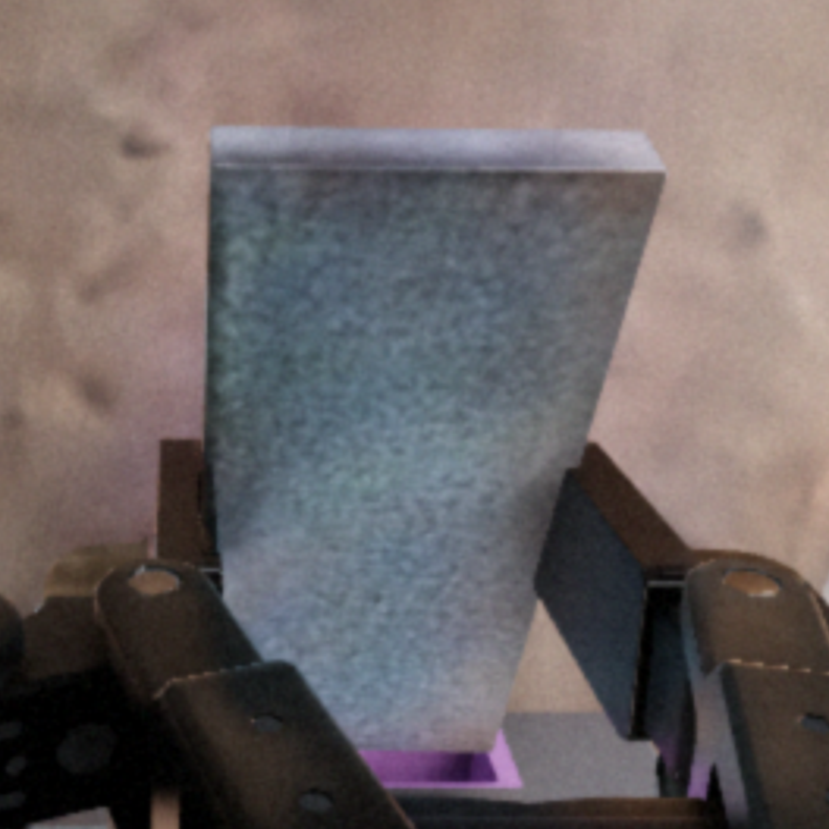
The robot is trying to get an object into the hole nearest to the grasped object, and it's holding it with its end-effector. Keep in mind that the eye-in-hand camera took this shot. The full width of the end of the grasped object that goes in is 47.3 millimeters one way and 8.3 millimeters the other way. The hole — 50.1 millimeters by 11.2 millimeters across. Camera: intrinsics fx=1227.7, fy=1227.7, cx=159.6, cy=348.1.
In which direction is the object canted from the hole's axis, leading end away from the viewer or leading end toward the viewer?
Away
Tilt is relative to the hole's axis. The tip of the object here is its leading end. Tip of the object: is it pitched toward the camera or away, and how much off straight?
Away, 13°
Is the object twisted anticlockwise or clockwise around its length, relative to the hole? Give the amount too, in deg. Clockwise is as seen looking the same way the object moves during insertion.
Clockwise, 2°
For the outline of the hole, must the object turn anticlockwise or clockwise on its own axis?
Anticlockwise
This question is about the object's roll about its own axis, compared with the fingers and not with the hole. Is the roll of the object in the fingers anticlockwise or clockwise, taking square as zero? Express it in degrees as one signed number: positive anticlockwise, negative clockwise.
0
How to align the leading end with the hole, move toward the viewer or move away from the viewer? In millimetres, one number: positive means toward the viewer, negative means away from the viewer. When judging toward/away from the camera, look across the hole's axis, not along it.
0
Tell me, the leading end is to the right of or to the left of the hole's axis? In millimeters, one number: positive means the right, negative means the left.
0
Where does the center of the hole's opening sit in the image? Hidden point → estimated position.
[339, 756]
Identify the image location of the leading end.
[342, 730]
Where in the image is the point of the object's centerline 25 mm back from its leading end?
[358, 635]
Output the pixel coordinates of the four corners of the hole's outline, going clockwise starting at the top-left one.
[183, 731], [480, 731], [499, 783], [188, 783]
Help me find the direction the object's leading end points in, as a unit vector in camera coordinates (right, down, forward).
[0.00, 0.76, 0.65]
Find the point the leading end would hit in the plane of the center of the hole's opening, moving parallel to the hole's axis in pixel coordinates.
[337, 757]
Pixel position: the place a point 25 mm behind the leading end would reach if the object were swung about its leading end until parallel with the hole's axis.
[361, 607]
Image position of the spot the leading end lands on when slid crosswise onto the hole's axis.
[343, 729]
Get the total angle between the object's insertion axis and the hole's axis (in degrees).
13°
